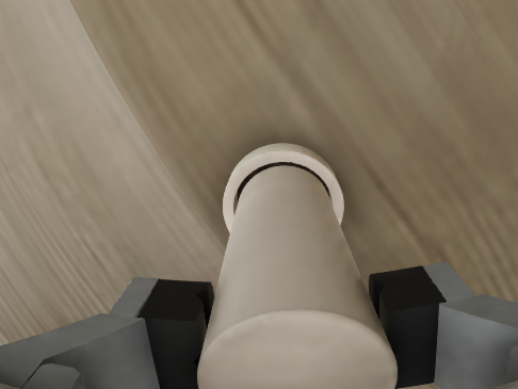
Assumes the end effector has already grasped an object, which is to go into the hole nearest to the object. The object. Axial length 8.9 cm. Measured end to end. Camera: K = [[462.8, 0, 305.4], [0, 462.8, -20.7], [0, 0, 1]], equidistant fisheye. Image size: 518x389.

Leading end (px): [283, 208]
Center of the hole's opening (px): [283, 209]
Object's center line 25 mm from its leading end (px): [285, 237]
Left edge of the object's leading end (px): [237, 208]
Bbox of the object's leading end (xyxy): [238, 165, 329, 248]
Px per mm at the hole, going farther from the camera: 2.8
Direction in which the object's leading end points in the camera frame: [-0.06, 0.15, 0.99]
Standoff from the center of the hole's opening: 4.1 mm
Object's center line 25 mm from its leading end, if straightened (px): [285, 236]
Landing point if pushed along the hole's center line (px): [283, 204]

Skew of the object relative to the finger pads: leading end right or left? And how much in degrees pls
1° left

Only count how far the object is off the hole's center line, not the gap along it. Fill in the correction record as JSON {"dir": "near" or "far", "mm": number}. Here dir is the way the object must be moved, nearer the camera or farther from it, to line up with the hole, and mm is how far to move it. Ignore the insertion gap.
{"dir": "far", "mm": 1.7}

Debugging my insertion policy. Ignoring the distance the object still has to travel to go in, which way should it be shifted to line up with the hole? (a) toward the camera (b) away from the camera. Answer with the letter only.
b
